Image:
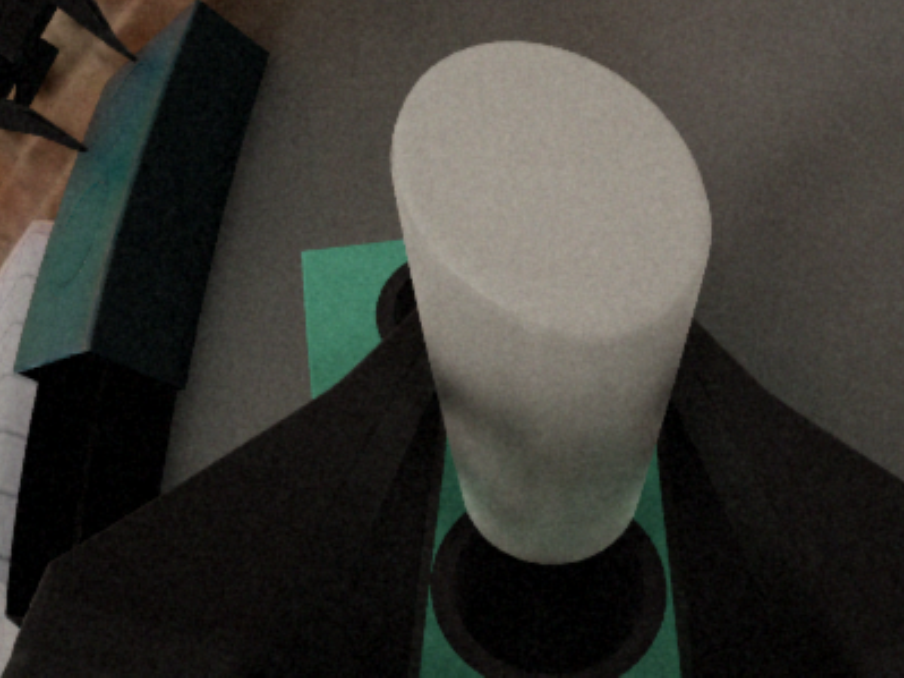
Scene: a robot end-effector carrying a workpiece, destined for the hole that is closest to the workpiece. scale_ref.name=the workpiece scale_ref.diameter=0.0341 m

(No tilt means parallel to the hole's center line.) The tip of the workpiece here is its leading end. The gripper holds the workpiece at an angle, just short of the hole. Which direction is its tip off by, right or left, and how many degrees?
Right, 3 degrees
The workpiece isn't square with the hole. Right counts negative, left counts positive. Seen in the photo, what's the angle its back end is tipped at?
3°
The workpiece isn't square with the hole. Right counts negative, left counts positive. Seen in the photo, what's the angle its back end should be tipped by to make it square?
-3°
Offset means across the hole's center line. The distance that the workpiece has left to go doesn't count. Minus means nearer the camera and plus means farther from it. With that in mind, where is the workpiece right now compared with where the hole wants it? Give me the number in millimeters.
+19.8 mm
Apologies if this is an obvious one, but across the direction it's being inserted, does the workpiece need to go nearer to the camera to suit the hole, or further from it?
nearer
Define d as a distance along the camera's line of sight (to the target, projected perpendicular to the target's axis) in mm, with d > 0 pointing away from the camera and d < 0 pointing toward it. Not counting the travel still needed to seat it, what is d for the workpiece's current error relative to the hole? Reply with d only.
19.8
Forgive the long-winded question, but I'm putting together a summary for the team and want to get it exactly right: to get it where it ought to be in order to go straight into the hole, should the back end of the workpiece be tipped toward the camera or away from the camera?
Away
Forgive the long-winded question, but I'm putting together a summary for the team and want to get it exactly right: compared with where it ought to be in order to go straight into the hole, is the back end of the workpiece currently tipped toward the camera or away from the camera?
Toward
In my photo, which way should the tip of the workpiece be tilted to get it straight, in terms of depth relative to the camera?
Toward the camera
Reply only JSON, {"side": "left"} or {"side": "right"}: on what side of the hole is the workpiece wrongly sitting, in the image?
{"side": "left"}
